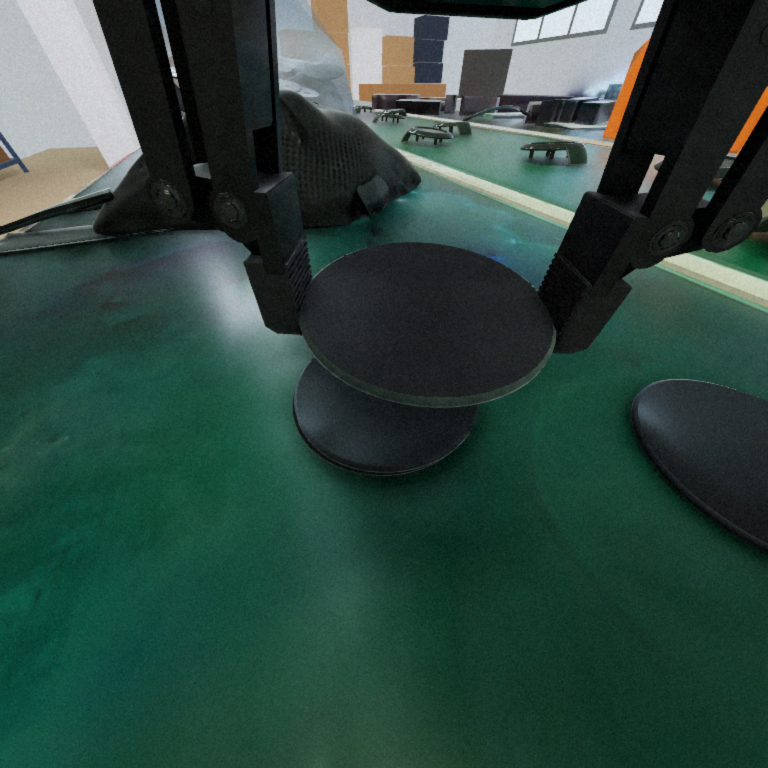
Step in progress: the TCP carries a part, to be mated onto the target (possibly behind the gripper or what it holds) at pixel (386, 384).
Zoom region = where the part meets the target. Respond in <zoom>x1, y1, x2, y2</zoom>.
<zoom>160, 140, 610, 590</zoom>
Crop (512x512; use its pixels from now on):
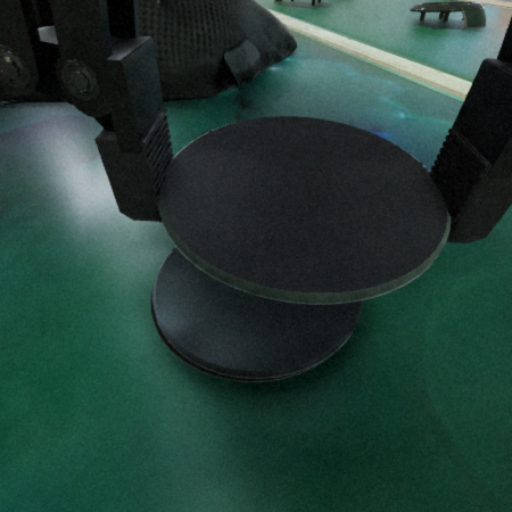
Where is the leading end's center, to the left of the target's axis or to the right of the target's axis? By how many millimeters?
right, 9.7 mm
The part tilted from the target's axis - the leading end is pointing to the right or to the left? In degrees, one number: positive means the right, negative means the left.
-1.5
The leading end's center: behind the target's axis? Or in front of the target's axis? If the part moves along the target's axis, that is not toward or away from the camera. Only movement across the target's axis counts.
in front
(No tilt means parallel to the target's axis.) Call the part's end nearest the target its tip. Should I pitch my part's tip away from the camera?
No.
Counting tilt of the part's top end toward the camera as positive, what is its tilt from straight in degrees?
5.2°
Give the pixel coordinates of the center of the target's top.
[257, 277]
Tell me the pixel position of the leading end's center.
[300, 190]
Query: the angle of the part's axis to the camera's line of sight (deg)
54.3°
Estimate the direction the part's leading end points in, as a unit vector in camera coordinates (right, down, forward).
[-0.02, 0.62, 0.78]
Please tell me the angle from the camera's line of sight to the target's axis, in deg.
43.8°
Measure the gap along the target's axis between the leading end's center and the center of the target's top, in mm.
32.0 mm
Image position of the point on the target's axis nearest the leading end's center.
[259, 183]
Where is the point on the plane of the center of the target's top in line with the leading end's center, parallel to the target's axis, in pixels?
[288, 284]
